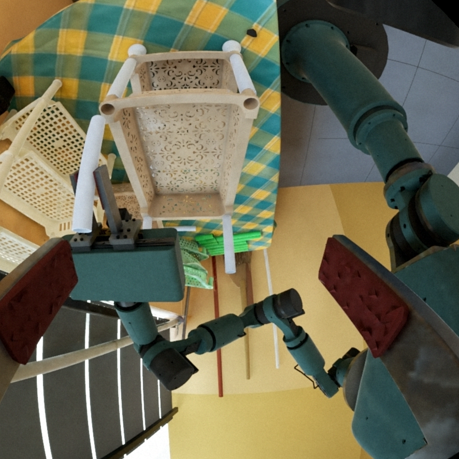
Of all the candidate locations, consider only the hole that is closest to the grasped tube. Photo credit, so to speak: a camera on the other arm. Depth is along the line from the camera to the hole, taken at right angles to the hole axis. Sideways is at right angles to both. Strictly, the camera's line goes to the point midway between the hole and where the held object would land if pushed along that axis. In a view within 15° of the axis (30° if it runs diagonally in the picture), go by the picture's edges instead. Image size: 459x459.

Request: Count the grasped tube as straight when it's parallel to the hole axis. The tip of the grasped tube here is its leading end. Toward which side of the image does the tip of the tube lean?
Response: Left
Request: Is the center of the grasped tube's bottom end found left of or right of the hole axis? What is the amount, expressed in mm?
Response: 5.2 mm left
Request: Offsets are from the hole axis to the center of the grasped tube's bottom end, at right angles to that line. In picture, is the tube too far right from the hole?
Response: No
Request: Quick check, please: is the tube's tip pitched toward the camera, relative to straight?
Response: Yes
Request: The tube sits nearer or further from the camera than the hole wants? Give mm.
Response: Further, 4.3 mm.
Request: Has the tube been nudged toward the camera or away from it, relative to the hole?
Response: Away from it
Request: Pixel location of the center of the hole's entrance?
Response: (107, 109)
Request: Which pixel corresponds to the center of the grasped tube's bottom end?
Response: (98, 119)
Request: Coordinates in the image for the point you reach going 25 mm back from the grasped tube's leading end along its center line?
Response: (94, 138)
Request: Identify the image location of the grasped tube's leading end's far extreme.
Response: (96, 123)
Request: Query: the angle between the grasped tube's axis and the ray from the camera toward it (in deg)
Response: 52
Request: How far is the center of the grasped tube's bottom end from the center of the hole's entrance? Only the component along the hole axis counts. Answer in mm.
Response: 16.2 mm
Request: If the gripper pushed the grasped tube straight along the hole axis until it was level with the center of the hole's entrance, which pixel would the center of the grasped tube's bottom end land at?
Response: (102, 110)
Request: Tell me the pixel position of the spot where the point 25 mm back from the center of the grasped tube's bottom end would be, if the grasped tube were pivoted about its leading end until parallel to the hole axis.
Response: (92, 134)
